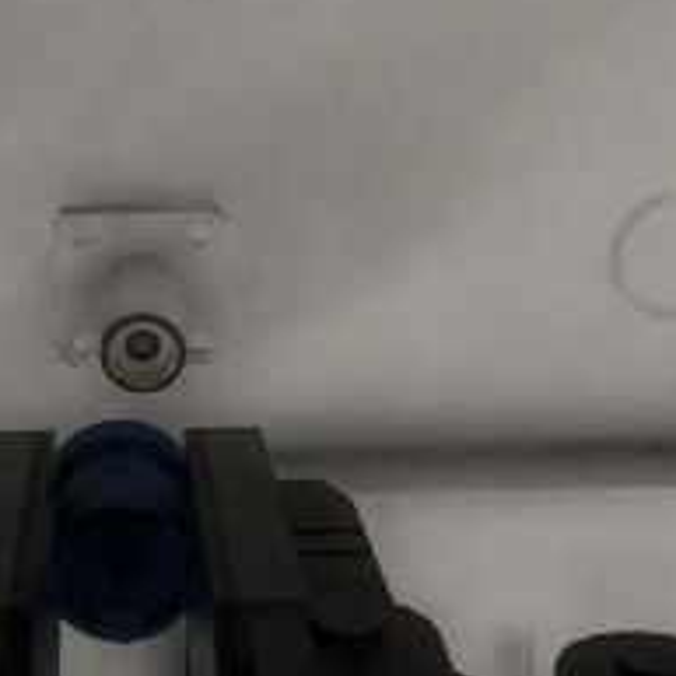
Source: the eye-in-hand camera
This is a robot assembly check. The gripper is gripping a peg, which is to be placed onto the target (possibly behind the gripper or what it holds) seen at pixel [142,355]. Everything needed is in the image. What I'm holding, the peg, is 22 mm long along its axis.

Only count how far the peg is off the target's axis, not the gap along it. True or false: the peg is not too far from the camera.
False
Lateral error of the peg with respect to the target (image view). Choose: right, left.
Left
